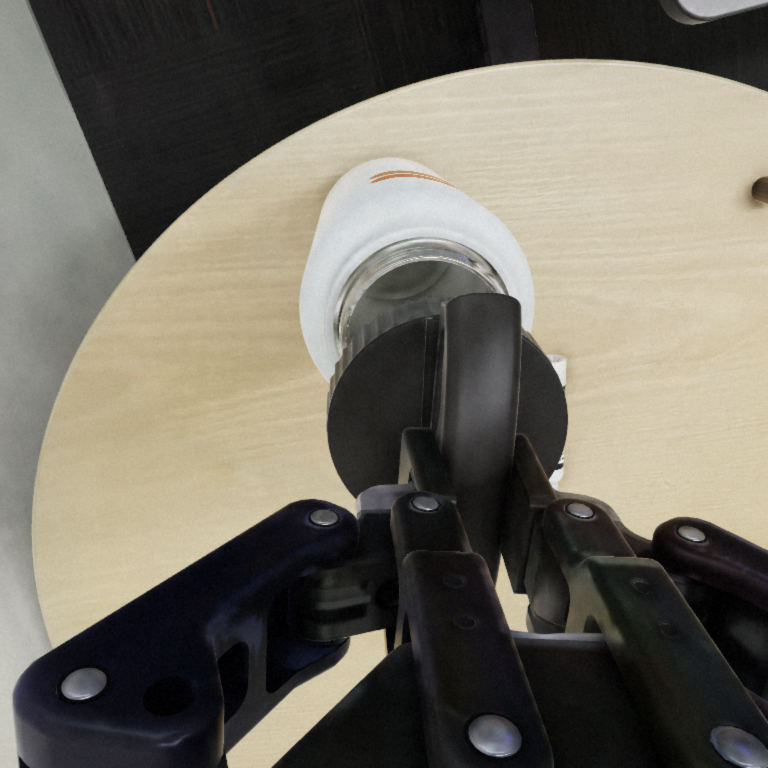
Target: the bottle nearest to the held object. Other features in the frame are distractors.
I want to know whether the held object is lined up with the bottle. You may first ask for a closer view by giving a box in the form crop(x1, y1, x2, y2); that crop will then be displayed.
crop(270, 150, 690, 570)
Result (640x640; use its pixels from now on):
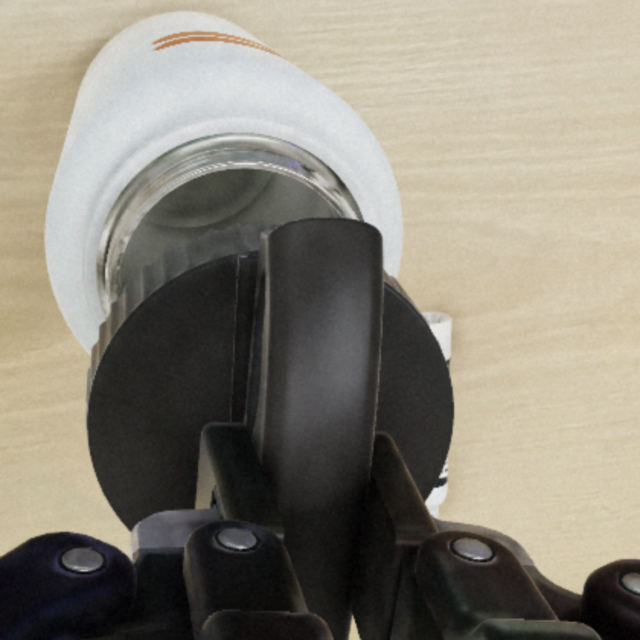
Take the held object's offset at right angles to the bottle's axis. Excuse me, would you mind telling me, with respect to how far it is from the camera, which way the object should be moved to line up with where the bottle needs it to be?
Nearer the camera
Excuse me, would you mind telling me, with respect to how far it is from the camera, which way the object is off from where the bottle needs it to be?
Too far from the camera
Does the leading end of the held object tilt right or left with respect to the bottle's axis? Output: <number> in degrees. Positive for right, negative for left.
0
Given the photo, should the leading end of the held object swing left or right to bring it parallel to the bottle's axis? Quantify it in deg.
0°
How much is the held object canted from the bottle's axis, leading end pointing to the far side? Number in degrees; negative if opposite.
+1
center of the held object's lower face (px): (259, 387)
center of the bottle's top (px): (240, 290)
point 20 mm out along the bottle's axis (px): (250, 320)
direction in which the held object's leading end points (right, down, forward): [-0.04, -0.34, 0.94]
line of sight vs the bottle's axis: 19°
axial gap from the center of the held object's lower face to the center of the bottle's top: 25 mm
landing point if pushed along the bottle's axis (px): (245, 344)
